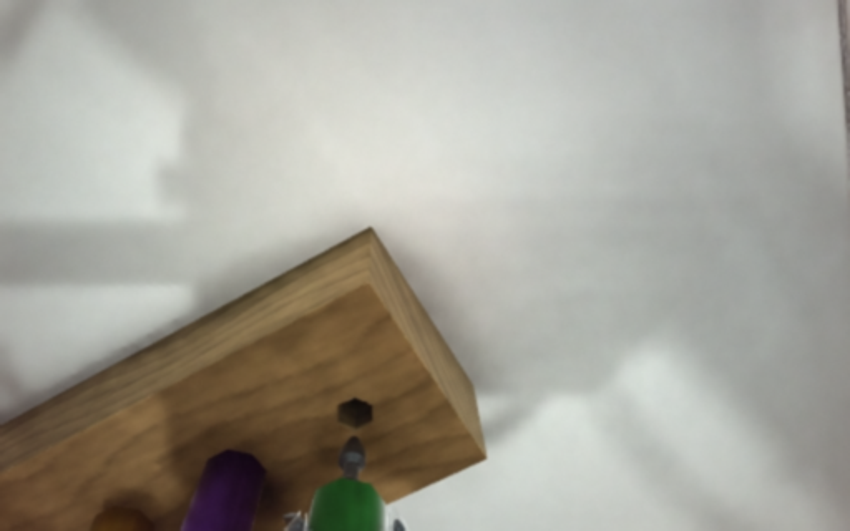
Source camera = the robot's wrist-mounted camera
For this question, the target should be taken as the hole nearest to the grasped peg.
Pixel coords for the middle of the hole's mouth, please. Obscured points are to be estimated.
(355,414)
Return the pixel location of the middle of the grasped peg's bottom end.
(354,439)
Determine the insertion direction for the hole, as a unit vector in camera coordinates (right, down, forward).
[-0.05, -0.43, 0.90]
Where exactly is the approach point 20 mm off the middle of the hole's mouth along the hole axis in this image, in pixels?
(350,494)
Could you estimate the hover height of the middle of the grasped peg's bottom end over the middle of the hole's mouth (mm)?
4.1 mm
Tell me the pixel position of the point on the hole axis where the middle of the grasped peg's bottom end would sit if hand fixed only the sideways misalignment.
(354,428)
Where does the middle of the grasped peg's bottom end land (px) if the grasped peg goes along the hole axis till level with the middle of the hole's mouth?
(355,424)
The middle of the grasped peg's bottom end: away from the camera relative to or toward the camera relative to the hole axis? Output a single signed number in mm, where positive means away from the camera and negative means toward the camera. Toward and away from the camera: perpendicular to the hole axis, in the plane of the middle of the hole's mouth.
2.3
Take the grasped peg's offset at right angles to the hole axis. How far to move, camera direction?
2.3 mm toward the camera.
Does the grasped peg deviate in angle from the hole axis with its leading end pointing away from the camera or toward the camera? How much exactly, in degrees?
0 degrees
